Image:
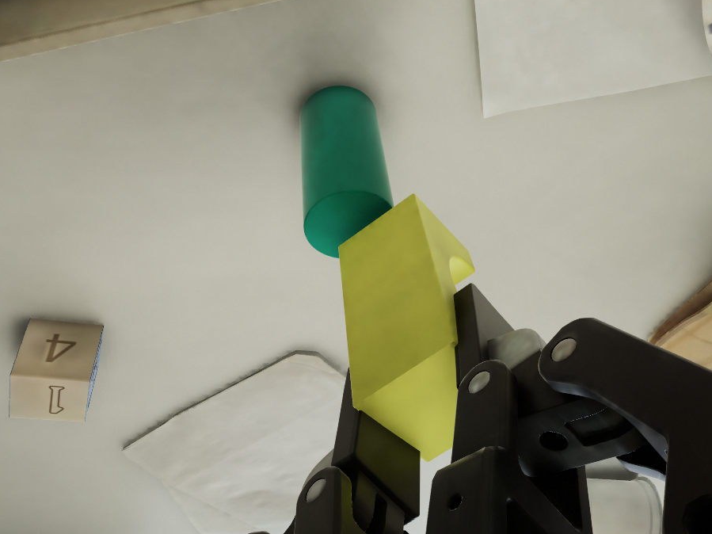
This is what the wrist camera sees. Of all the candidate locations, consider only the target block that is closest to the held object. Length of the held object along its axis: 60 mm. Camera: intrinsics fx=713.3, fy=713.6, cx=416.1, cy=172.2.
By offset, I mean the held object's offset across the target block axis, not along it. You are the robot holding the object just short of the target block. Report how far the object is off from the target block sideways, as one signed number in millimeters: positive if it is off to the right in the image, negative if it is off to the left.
+15.2 mm

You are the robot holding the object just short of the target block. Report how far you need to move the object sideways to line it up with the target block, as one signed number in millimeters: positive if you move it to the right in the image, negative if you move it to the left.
-15.2 mm

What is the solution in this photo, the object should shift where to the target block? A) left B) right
A

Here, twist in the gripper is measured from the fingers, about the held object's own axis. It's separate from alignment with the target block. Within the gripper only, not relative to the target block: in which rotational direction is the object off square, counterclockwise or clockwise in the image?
Clockwise

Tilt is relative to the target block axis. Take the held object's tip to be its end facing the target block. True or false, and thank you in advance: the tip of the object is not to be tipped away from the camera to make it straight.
True

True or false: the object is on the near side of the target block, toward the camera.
False
